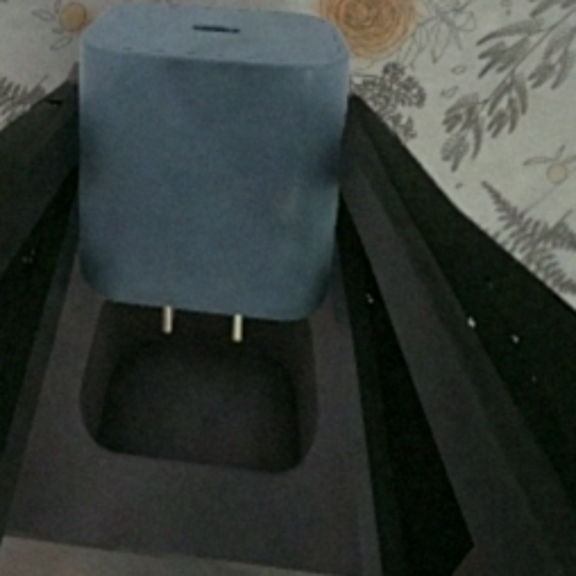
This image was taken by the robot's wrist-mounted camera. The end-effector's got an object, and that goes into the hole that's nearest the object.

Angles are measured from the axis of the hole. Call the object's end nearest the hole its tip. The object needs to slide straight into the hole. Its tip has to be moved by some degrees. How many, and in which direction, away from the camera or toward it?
18 degrees, away from the camera.

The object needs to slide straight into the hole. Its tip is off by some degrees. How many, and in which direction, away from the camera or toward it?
18 degrees, toward the camera.

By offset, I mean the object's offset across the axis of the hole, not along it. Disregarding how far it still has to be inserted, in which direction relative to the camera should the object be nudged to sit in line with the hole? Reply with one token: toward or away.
away

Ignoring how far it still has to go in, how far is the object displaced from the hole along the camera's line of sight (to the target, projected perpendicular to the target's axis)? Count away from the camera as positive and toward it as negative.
-2.8 mm

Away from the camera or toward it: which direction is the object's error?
Toward the camera.
